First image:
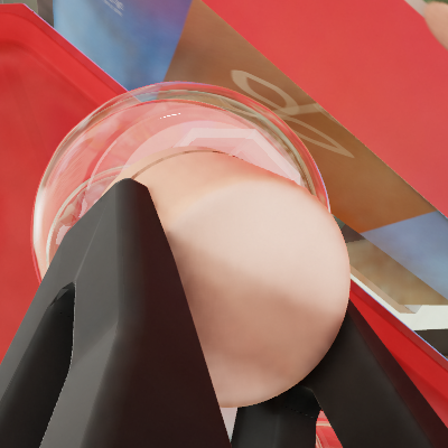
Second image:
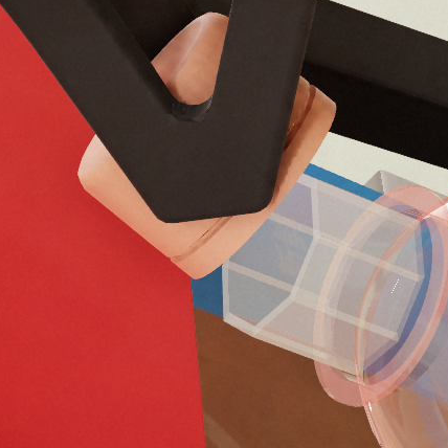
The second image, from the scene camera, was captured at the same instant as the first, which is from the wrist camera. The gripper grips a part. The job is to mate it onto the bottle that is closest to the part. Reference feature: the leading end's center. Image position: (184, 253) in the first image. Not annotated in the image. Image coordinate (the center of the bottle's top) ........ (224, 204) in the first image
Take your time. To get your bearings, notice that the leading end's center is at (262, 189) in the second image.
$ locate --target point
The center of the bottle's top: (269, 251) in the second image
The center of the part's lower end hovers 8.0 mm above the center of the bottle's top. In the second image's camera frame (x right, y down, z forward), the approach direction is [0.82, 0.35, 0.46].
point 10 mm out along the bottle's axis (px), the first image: (235, 197)
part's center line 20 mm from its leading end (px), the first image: (248, 295)
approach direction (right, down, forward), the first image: [-0.09, 0.13, 0.99]
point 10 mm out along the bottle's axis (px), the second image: (207, 227)
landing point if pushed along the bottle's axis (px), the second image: (312, 209)
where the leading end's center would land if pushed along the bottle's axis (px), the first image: (178, 255)
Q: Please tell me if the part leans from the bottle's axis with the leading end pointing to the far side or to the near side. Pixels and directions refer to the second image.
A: near side
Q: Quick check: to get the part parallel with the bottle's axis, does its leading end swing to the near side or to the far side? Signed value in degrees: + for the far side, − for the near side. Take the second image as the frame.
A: 16
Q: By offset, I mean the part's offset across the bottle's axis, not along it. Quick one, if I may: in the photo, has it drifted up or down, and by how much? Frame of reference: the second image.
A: Up, 7.3 mm
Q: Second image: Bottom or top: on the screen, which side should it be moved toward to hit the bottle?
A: bottom
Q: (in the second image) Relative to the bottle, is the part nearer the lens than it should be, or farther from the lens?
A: Nearer
